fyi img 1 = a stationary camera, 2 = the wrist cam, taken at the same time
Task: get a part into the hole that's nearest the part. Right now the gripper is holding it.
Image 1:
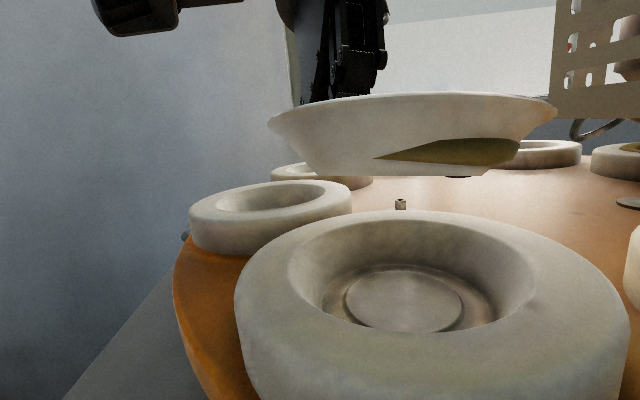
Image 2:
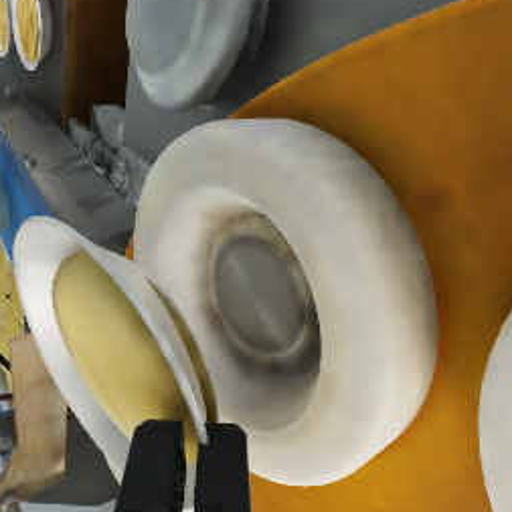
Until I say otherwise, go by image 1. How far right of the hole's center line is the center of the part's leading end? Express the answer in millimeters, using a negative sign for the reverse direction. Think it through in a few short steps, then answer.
Leading end at (394, 175), hole at (399, 256)
Gap along the axis ≈ 26.5 mm
Pushed straight in, it lands at (397, 255)
Its miss has a component of 2.0 px left
Scale that way ≈ 3.2 px/mm
Offset = 2.0 / 3.2 = 0.6 mm
=> -0.6

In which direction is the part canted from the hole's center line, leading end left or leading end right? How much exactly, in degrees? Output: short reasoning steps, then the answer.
Leading end at (394, 175)
10 mm back along its center line: (395, 141)
If it were straight, that would be at (393, 141)
The difference has a component of 2.0 px right
At about 3.5 px/mm, that's 2.0 / 3.5 = 0.6 mm
Its rear end leans asin(0.6 / 10) = 3° that way, so its leading end points left
=> 3° left

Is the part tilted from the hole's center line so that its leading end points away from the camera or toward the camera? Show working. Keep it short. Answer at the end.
If it were straight, the part would be seen about 78° from end-on
It's seen about 90° from end-on
Its rear end leans 90 - 78 = 12° away from the camera, so its leading end points toward the camera
=> toward

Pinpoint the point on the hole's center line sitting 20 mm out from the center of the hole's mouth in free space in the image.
(397, 196)

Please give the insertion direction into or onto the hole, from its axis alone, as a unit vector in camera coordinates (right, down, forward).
[0.10, 0.96, 0.26]

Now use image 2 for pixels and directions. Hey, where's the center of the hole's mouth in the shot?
(221, 312)

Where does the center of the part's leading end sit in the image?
(142, 339)

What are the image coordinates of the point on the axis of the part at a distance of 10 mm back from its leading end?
(110, 359)

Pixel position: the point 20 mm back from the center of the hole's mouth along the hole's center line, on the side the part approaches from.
(162, 332)

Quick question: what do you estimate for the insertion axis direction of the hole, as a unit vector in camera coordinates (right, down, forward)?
[0.81, -0.21, 0.54]

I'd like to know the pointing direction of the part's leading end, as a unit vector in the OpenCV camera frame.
[0.72, -0.40, 0.57]

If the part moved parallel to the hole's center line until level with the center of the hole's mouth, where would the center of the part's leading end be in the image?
(223, 312)
